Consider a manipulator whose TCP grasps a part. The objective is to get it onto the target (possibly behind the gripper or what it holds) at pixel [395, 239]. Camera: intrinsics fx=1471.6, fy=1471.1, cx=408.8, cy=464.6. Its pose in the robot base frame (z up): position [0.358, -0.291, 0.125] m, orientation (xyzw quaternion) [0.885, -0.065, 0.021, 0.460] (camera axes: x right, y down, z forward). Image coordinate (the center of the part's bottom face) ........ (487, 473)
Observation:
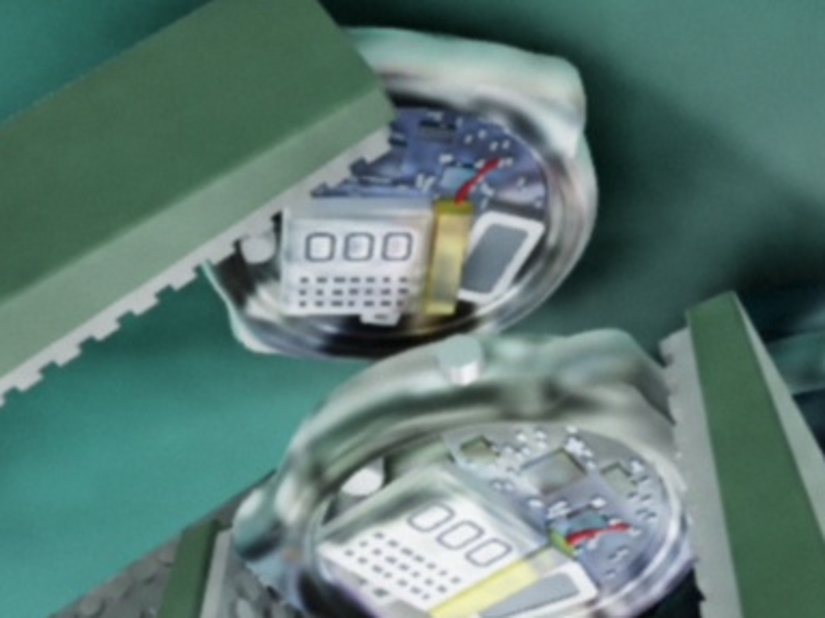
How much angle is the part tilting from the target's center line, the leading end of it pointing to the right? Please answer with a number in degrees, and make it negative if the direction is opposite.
1.4

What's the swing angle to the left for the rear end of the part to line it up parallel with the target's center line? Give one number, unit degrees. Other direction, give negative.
-1.4

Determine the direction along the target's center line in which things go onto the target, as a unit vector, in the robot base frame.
[0.00, 0.00, -1.00]

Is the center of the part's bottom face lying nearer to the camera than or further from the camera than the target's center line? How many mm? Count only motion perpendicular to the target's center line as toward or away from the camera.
6.6 mm further

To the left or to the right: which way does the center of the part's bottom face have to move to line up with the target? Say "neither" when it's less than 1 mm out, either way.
Left

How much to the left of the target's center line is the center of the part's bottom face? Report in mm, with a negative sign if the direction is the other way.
-6.3

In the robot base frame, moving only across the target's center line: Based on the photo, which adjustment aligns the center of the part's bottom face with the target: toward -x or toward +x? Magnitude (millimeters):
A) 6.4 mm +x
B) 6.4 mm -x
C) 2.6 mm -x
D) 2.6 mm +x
B

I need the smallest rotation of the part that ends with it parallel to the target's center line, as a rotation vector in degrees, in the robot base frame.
[4, 1, 0]

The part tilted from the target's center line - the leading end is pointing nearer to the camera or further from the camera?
Further

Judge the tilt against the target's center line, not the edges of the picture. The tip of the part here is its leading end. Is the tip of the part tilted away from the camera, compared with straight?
Yes

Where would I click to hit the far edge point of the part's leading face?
(500, 589)

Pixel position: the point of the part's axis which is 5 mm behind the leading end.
(492, 512)

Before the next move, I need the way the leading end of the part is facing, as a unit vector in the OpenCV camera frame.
[-0.07, -0.77, 0.63]

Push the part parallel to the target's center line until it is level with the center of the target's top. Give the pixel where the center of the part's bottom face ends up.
(456, 271)

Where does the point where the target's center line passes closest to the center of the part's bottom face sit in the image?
(421, 445)
